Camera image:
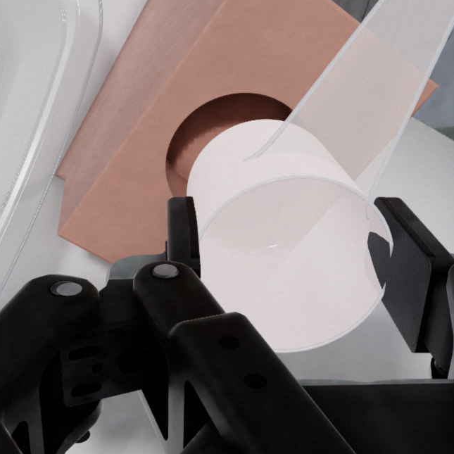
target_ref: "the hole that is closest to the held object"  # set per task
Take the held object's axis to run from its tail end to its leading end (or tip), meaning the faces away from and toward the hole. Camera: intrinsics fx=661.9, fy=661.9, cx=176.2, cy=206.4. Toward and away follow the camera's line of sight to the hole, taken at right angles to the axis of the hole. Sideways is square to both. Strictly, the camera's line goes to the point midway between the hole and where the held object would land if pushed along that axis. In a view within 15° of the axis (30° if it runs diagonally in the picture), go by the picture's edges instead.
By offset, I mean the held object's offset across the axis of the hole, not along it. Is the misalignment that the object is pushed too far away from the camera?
Yes
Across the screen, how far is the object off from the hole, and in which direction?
3.0 mm to the right
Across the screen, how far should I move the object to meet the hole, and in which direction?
3.0 mm to the left
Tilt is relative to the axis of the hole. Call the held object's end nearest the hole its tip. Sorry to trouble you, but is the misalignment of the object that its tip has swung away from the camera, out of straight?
Yes
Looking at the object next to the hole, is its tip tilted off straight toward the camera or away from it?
Its tip is tilted off away from the camera.
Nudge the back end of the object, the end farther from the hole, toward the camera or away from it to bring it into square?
Away from it
